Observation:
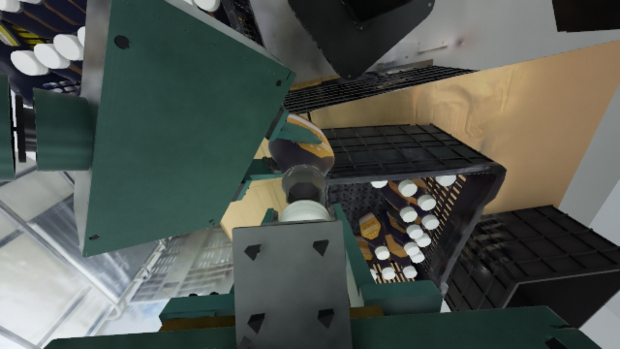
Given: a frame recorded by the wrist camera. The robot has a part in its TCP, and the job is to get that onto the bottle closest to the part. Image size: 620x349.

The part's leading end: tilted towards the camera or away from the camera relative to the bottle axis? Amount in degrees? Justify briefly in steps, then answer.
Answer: Leading end at (305, 221)
10 mm back along its center line: (305, 230)
If it were straight, that would be at (305, 232)
The difference has a component of 1.8 px towards the camera
At about 1.05 px/mm, that's 1.8 / 1.05 = 1.7 mm
Its back end leans asin(1.7 / 10) = 10° that way, so its leading end points away from the camera
So: Away, 10°
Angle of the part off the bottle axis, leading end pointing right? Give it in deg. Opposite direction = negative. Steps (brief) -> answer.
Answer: Leading end at (305, 221)
10 mm back along its center line: (305, 230)
If it were straight, that would be at (305, 232)
The difference has a component of 0.1 px left
At about 1.46 px/mm, that's 0.1 / 1.46 = 0.1 mm
Its back end leans asin(0.1 / 10) = 1° that way, so its leading end points right
So: 1
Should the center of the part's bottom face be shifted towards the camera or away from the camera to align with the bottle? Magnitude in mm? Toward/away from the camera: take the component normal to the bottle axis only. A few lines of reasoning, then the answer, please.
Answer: Leading end at (305, 221), bottle at (304, 196)
Gap along the axis ≈ 24.0 mm
Pushed straight on, it lands at (304, 201)
Its miss has a component of 5.3 px away from the camera
Scale that way ≈ 0.98 px/mm
Offset = 5.3 / 0.98 = 5.4 mm
So: Towards, 5.4 mm
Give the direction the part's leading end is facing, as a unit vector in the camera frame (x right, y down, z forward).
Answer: [-0.03, -0.36, 0.93]
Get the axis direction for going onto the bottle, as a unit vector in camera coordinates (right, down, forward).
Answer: [-0.04, -0.51, 0.86]
